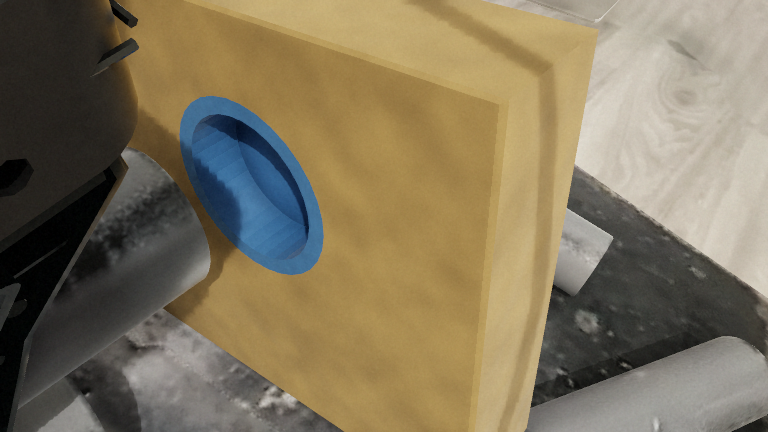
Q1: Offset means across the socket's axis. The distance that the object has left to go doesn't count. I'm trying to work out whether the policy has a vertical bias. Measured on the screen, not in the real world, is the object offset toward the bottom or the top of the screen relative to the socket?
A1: Top
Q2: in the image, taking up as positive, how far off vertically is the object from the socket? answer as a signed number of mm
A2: +5.3 mm
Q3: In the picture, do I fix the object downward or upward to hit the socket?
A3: Fix it downward in the picture.
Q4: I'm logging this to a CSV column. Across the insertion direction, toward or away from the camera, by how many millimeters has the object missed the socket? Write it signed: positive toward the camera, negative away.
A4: -11.6
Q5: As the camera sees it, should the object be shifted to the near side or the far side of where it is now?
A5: the near side
